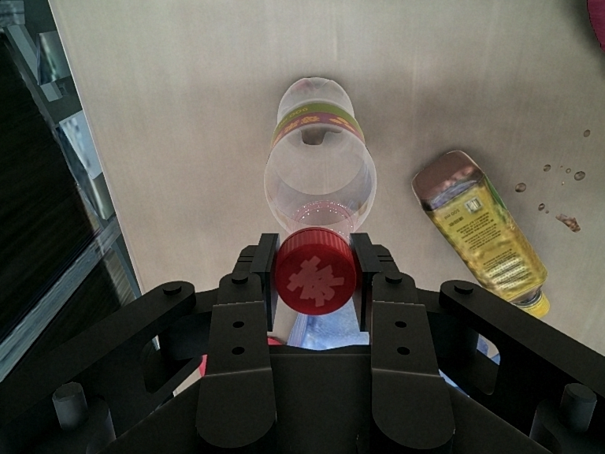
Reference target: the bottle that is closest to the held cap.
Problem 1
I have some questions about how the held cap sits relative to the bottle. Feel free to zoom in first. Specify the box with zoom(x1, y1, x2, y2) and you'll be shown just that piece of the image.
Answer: zoom(240, 200, 380, 340)
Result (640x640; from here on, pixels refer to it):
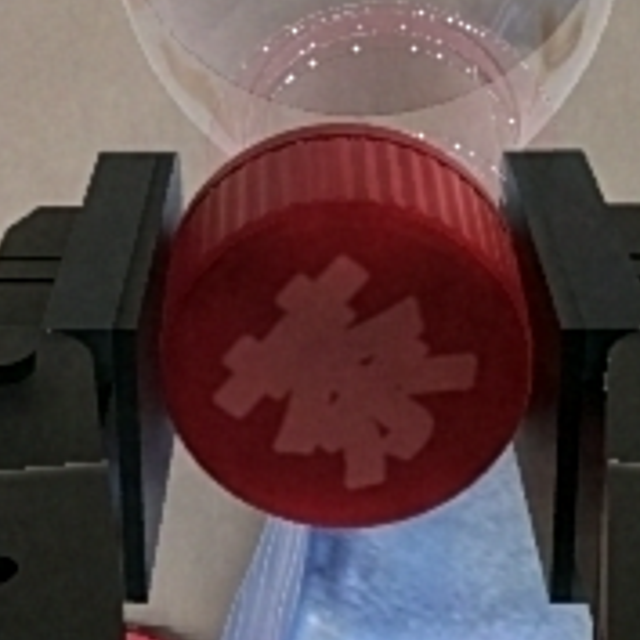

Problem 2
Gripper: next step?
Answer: Tilt the held cap's tail end 9° to the far side, pivoting on its leading end. Move the held cap 4.1 mm right. Then guide it straight on.

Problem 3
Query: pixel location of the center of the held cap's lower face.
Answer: (341, 283)

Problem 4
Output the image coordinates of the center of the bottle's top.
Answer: (388, 252)

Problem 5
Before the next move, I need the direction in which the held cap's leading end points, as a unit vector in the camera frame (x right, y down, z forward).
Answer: [0.01, -0.37, 0.93]

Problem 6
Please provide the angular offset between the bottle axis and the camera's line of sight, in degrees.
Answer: 35°

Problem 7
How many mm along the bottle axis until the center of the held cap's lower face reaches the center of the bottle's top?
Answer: 4.6 mm

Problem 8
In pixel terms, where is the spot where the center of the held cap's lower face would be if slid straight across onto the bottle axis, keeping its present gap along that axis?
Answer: (390, 284)

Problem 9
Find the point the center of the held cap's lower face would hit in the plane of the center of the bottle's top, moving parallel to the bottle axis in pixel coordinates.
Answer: (341, 251)

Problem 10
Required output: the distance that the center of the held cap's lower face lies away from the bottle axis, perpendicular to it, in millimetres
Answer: 4.1 mm
